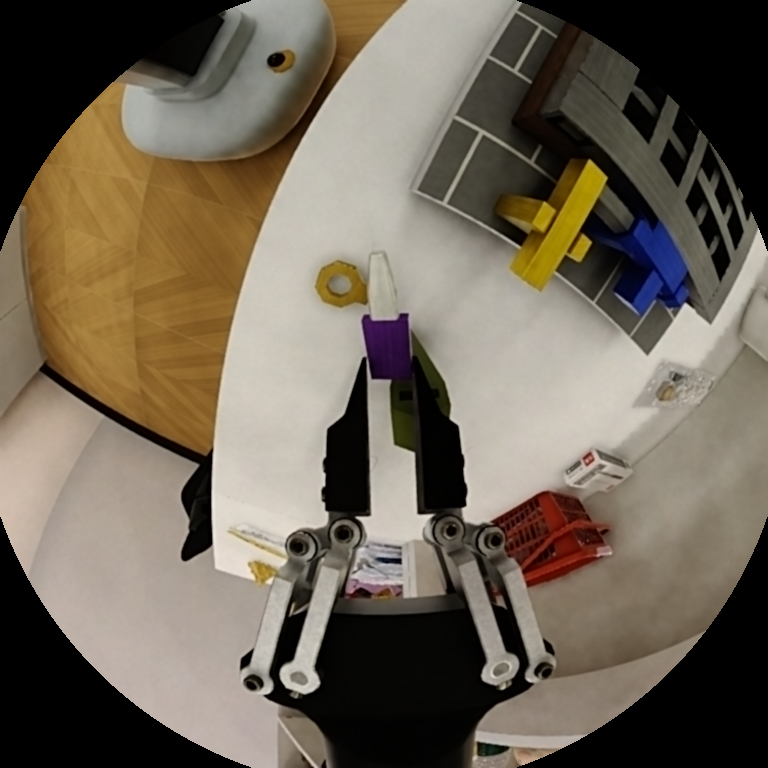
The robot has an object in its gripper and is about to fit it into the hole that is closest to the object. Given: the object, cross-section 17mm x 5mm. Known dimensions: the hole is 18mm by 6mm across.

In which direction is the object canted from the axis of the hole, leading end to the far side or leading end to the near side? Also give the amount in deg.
1° to the far side
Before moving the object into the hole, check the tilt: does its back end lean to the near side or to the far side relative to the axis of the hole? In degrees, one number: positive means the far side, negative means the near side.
-1
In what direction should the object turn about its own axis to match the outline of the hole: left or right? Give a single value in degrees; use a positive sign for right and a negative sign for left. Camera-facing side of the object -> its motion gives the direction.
8
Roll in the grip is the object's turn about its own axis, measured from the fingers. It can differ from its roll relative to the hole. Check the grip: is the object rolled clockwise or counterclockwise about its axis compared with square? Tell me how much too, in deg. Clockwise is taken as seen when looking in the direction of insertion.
8° clockwise
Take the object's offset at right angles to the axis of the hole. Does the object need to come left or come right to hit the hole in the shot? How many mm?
Right, 11 mm
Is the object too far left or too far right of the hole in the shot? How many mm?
Left, 11 mm
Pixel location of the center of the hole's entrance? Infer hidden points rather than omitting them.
[419, 394]
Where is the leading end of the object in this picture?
[392, 376]
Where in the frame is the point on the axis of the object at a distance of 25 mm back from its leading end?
[385, 323]
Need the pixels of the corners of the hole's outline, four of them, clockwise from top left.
[398, 391], [438, 388], [440, 397], [399, 400]
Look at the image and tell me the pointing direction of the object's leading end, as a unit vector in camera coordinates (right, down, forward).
[0.11, 0.75, 0.66]
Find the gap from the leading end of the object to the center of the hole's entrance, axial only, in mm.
12
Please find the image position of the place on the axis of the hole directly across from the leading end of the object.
[419, 373]
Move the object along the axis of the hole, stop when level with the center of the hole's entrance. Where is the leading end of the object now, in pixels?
[393, 396]
